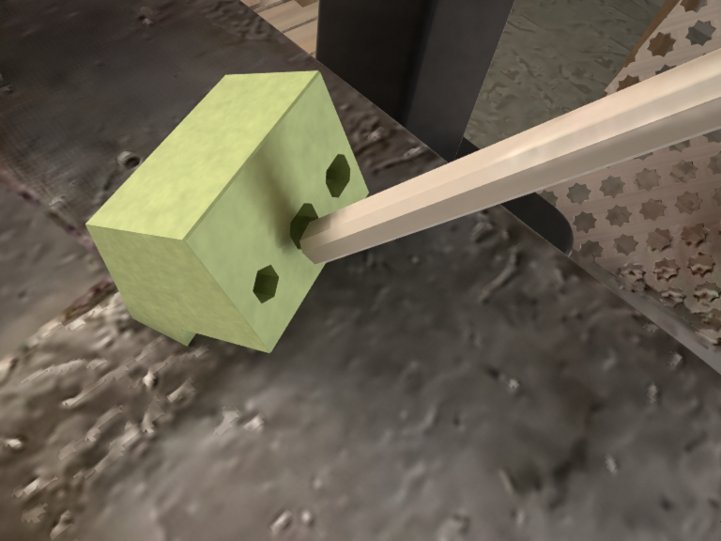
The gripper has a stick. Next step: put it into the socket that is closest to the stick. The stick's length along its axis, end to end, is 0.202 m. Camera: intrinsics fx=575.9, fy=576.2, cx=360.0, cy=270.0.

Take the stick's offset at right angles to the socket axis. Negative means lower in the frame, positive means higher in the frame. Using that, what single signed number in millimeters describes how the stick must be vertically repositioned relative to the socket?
+3.7 mm
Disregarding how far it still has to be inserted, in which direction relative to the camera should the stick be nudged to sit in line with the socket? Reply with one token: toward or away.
away
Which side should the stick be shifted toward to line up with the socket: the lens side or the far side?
the far side
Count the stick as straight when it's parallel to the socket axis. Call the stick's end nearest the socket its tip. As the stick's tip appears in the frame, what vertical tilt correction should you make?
Tip tilted up
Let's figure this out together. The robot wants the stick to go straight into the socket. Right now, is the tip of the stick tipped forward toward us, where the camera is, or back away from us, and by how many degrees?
Back away from us, 14 degrees.
